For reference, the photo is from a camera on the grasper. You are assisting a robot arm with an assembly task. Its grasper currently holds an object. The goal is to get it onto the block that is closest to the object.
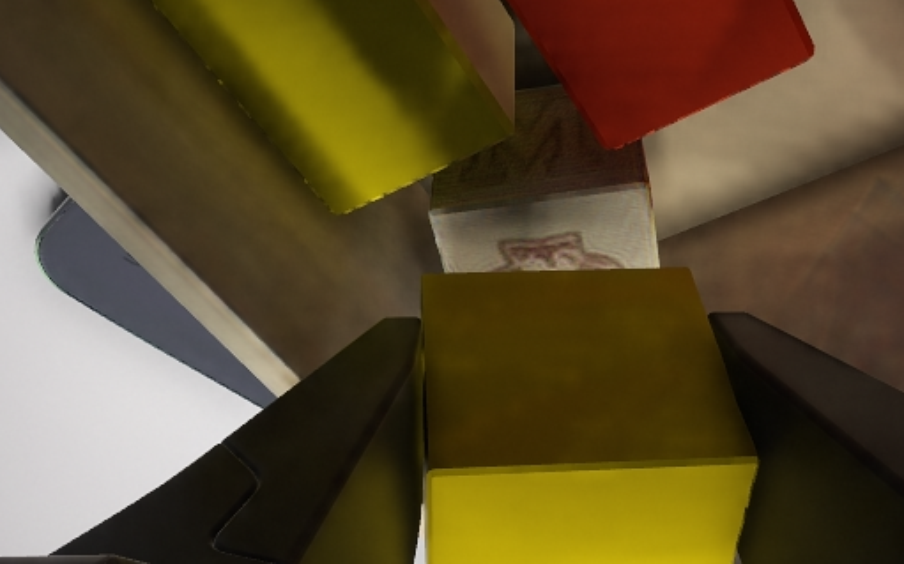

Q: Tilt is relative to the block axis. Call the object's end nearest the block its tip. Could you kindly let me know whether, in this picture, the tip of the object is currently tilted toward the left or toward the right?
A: The tip is tilted toward the left.

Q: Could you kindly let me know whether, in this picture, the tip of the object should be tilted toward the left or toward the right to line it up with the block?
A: The tip should be tilted toward the right.

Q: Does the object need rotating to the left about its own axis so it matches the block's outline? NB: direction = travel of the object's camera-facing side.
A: Yes

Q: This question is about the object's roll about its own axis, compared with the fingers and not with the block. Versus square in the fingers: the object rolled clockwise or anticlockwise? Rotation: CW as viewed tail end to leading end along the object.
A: Clockwise

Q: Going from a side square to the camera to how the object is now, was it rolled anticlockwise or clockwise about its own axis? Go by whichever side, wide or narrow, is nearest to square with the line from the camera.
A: Clockwise

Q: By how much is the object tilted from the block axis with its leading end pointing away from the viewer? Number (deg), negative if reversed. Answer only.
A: 3

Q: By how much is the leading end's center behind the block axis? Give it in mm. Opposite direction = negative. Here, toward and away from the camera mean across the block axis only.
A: -10.0

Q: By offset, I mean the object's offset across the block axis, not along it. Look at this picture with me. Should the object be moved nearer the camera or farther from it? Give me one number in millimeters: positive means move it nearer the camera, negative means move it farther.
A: -10.0 mm

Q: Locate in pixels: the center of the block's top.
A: x=553, y=279

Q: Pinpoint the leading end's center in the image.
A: x=548, y=367

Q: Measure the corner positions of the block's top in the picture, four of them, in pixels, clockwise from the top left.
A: x=425, y=212, x=651, y=182, x=669, y=339, x=468, y=363

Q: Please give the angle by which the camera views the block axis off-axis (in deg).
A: 43°

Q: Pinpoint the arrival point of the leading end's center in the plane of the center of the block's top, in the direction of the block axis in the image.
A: x=543, y=224
